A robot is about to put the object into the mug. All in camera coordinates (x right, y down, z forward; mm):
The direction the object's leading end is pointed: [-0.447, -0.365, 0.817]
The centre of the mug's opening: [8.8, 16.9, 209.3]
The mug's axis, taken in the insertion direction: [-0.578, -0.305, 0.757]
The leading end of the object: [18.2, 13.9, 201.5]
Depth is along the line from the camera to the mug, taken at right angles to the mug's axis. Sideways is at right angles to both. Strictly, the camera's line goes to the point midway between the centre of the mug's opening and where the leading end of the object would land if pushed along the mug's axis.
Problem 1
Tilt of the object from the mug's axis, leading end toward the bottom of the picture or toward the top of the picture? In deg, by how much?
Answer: up, 7°
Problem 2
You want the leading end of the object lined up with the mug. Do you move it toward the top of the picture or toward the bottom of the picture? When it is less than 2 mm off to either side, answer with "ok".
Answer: down
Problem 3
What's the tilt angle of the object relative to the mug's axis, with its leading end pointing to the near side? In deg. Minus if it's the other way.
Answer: -6
